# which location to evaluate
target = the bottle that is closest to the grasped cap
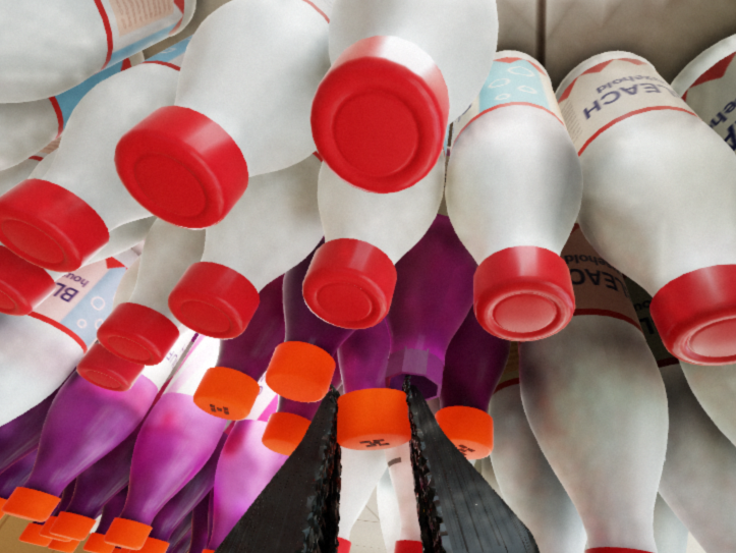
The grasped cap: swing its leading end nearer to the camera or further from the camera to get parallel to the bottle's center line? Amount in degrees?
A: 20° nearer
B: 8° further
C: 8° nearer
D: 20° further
B

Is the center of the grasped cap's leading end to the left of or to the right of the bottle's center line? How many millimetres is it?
15.1 mm left

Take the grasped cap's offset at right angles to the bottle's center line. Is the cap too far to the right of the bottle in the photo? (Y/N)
N

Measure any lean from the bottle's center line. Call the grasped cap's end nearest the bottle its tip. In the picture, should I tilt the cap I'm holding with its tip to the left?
No

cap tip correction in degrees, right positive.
14

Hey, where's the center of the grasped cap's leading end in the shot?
[372, 401]

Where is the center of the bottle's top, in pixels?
[412, 387]

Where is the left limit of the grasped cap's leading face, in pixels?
[335, 403]

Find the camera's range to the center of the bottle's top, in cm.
16.2 cm

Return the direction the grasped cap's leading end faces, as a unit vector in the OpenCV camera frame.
[-0.07, -0.83, 0.56]

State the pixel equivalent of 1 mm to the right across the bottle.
2.4

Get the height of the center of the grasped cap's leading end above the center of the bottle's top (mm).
8.8

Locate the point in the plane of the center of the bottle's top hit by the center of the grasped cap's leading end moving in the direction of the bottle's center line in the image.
[376, 382]

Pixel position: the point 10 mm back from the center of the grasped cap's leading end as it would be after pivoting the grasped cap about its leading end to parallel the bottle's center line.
[368, 425]

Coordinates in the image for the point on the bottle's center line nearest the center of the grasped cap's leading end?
[410, 407]
